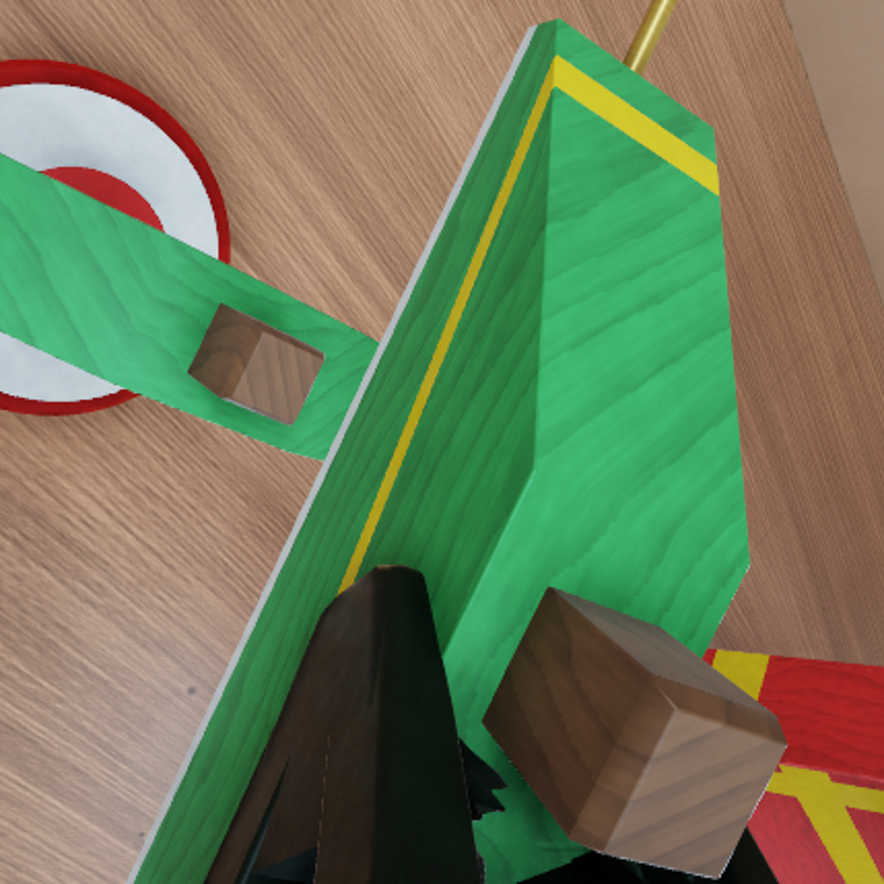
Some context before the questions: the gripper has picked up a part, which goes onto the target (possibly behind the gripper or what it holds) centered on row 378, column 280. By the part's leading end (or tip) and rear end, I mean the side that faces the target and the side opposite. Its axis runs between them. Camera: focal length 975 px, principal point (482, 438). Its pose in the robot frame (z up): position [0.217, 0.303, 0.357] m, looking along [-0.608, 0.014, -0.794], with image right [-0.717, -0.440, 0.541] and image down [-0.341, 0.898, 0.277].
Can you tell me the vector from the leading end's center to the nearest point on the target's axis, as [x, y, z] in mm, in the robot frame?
[7.2, -7.2, 0.0]
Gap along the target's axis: 37.6 mm
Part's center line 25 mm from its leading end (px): (471, 573)
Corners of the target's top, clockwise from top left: (263, 326), (329, 358), (296, 427), (228, 399)
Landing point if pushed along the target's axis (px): (297, 432)
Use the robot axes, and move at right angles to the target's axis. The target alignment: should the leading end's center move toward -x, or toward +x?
+x
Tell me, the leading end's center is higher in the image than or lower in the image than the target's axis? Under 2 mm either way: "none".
Lower
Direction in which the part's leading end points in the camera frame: [-0.38, -0.25, 0.89]
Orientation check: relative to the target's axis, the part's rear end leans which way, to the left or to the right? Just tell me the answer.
Left
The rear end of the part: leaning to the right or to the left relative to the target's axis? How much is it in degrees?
10° left
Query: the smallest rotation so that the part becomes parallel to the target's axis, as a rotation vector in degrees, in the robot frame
[2, -10, 0]
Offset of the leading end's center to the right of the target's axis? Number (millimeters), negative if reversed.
2.4
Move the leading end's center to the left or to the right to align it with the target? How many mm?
2.4 mm left
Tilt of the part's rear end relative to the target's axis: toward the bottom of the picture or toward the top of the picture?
Up
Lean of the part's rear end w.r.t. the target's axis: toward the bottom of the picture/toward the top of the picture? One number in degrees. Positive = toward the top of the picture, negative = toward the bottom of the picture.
3
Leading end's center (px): (404, 507)
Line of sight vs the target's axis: 26°
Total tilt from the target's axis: 11°
